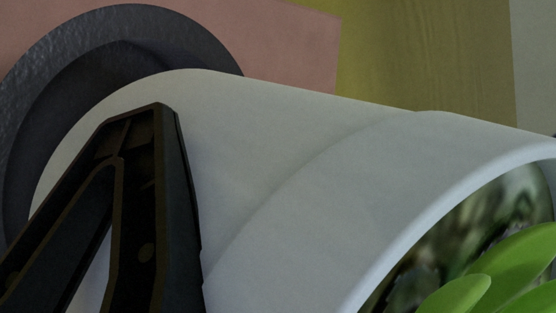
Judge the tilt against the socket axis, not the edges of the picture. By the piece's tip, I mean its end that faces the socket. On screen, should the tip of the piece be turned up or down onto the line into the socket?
down

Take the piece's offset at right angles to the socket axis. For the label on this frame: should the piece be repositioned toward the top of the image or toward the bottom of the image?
Top

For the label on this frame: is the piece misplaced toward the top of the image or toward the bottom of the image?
Bottom

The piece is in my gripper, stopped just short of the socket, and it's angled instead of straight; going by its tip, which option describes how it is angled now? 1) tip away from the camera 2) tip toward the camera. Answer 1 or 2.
1

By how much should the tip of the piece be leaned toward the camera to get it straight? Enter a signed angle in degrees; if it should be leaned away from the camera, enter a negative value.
5°
